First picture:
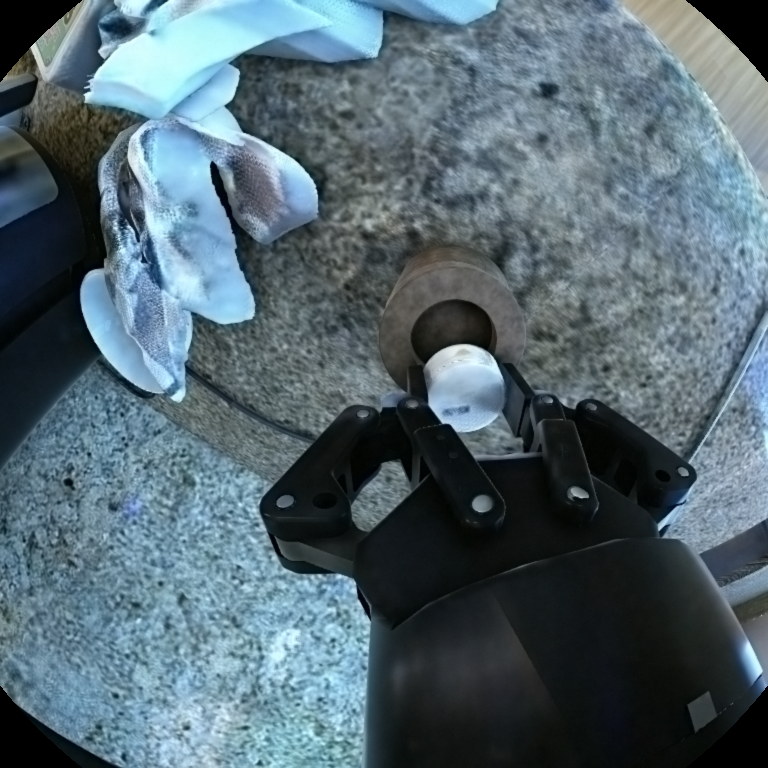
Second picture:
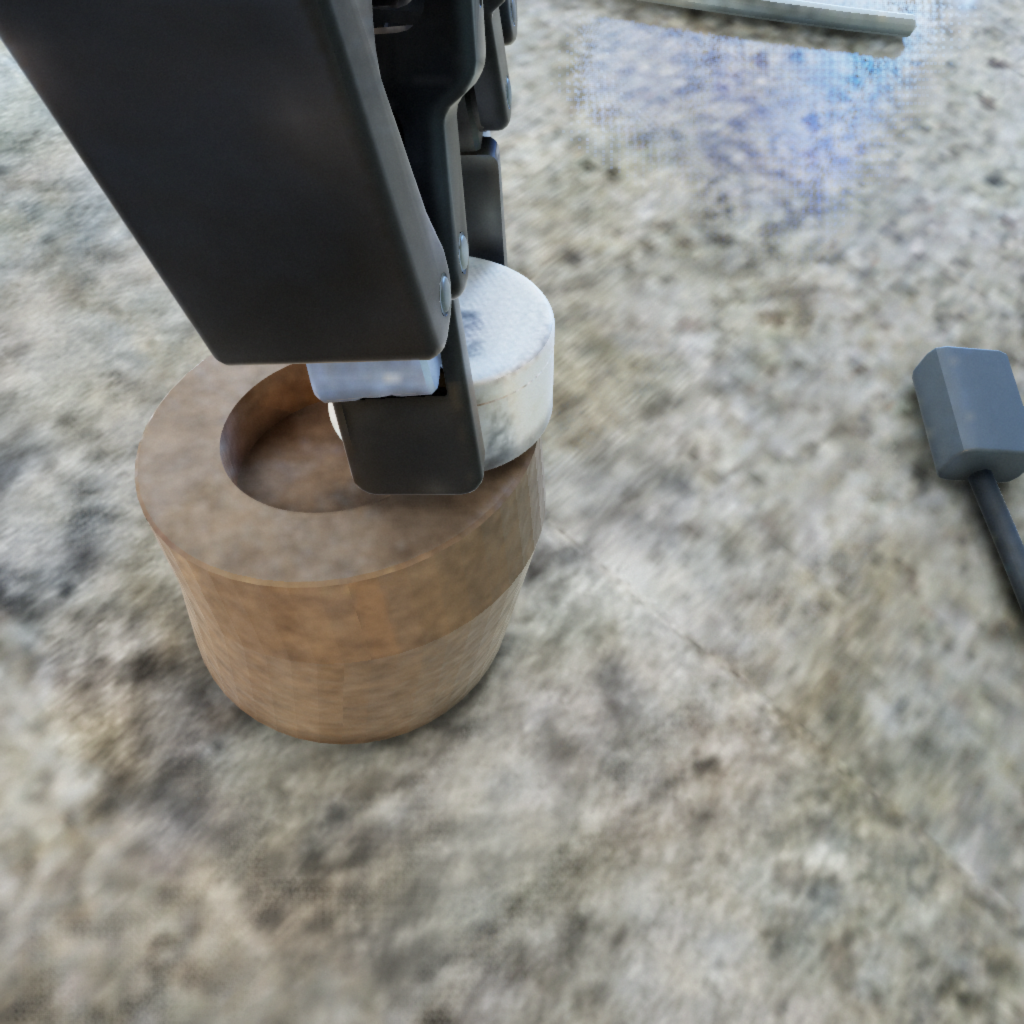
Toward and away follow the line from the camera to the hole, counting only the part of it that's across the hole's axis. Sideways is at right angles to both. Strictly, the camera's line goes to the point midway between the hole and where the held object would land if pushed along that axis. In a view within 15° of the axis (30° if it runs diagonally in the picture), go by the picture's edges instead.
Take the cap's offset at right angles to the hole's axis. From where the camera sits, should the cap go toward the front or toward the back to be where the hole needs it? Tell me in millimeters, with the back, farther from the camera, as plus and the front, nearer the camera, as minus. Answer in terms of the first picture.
-20 mm

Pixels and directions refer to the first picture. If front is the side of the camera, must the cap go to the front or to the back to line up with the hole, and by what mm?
To the front, 20 mm.

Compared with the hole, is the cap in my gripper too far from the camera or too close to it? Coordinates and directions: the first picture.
It's too far from the camera.

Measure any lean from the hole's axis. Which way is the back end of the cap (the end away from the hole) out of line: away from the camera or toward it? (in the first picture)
Away from the camera

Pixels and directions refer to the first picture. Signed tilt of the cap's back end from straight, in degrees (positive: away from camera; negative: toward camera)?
+6°

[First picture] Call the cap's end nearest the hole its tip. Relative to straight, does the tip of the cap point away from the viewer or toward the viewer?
toward
